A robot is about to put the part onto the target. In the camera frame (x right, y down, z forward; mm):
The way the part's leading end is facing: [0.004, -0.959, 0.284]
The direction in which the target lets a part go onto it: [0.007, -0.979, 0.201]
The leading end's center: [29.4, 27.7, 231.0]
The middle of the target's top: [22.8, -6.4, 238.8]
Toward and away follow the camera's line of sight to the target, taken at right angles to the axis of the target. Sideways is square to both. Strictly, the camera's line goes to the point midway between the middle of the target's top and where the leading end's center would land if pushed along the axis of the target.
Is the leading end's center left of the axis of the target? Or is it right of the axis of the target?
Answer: right
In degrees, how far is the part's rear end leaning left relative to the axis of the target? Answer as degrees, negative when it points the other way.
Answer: -1
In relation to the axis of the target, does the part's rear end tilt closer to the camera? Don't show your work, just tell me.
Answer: yes
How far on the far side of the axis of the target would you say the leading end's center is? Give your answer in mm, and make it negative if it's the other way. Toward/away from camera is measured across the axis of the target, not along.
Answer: 0.0
